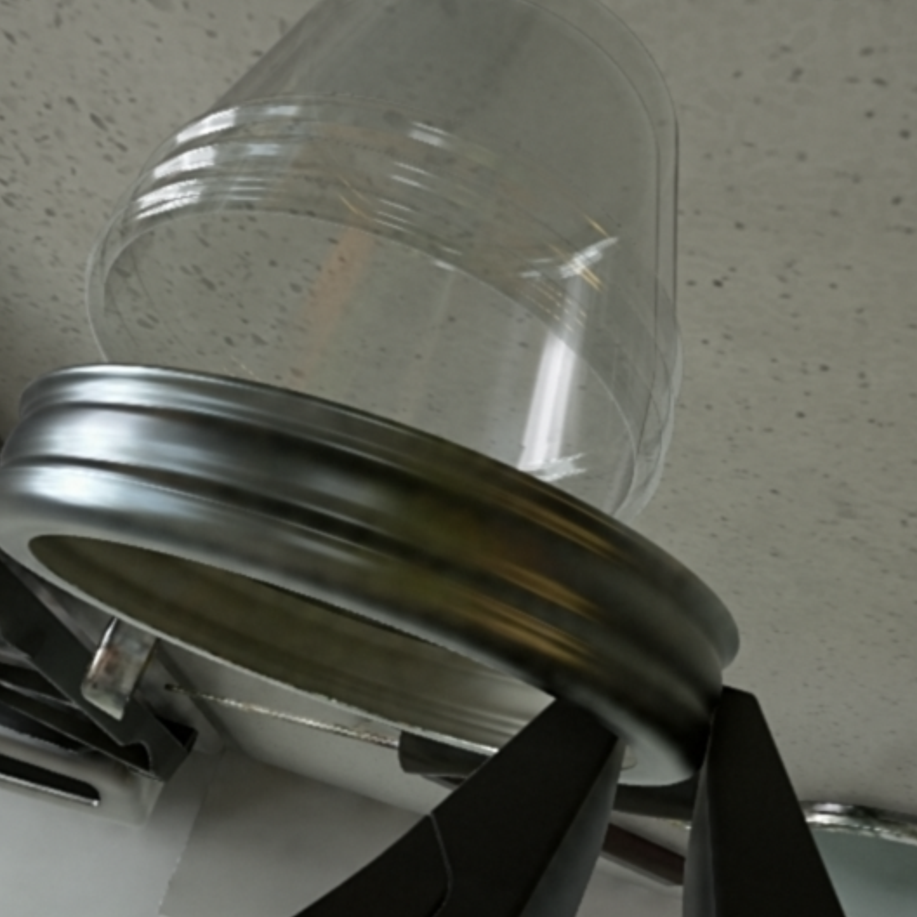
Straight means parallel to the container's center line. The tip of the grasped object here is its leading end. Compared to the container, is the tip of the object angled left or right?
Left.
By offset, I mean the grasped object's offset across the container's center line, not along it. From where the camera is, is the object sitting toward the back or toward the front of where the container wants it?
front
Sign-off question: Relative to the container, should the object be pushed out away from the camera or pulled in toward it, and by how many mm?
Out away from the camera, 5.0 mm
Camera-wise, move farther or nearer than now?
Farther
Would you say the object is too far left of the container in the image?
No
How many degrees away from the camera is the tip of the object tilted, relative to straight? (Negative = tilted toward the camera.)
-9°
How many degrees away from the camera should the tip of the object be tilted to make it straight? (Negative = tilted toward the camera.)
9°
